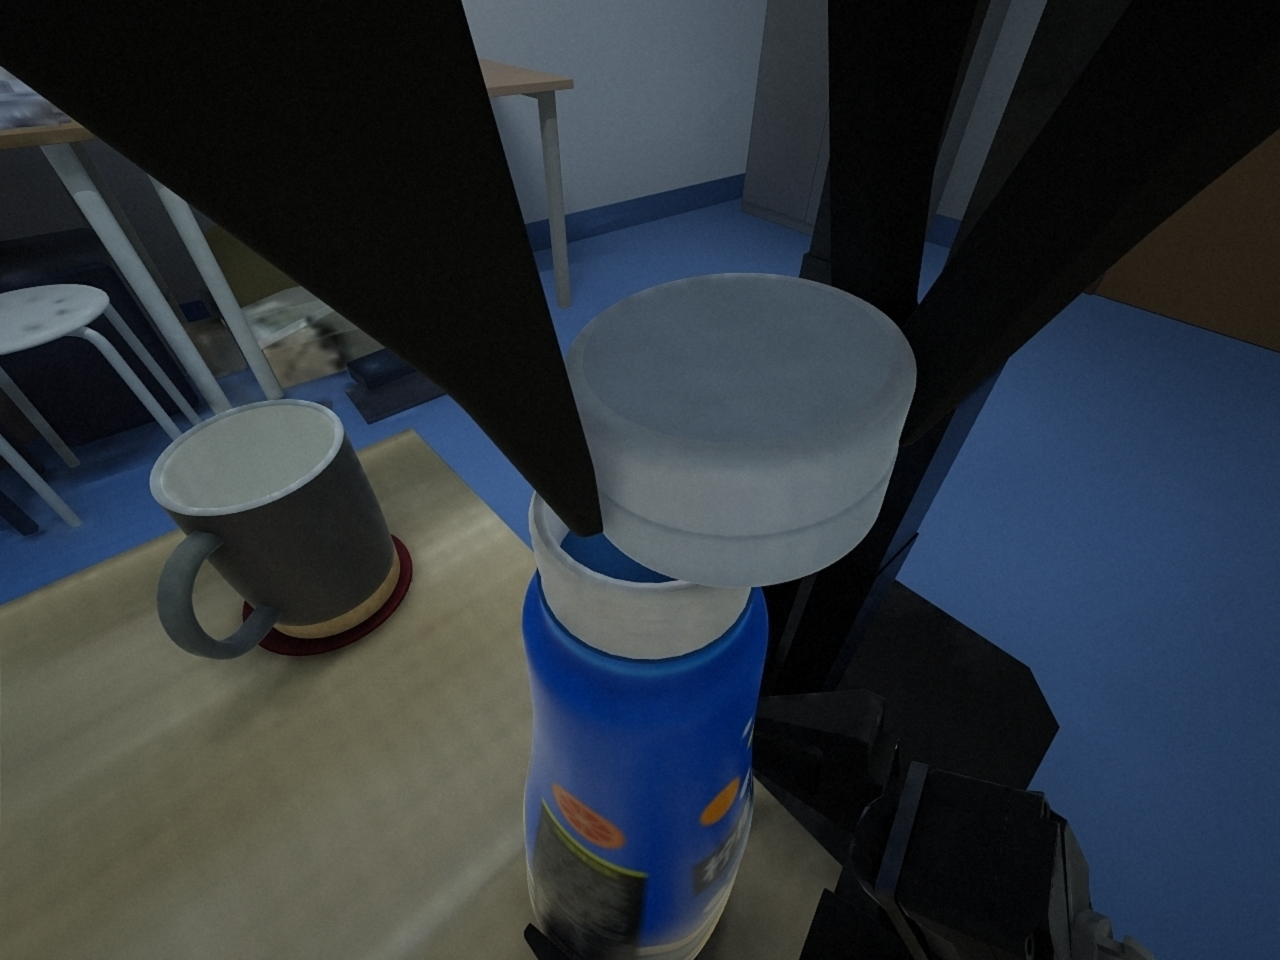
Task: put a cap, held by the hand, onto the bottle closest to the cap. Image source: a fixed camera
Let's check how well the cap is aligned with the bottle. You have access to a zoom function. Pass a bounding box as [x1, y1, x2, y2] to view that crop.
[480, 120, 1090, 730]
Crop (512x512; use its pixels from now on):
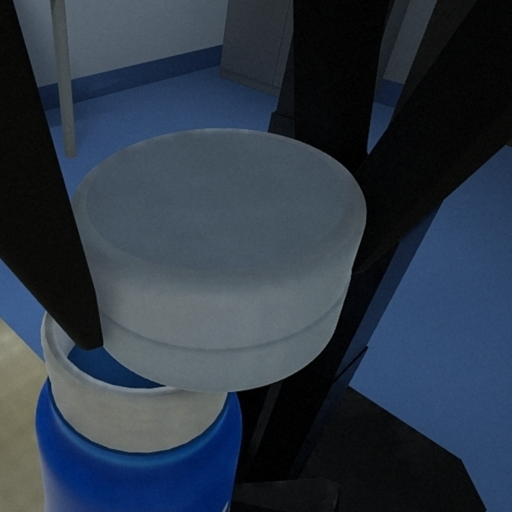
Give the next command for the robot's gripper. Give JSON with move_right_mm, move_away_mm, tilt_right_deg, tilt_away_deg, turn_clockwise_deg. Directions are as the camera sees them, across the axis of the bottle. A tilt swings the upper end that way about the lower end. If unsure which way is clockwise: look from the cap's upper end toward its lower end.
{"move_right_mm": -11.0, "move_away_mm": -2.3, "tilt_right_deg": 6, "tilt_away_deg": 2, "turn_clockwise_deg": 0}
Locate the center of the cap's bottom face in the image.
(208, 292)
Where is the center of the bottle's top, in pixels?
(141, 317)
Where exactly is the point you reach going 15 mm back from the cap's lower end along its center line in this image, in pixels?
(209, 218)
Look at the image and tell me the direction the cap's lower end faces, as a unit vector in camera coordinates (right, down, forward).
[0.10, 0.71, 0.70]
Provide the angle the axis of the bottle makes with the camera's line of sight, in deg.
45
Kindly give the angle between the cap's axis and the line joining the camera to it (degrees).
46
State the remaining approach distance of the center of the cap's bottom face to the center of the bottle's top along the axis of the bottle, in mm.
5 mm
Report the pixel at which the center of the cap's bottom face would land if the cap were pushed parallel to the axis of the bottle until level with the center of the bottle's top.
(204, 314)
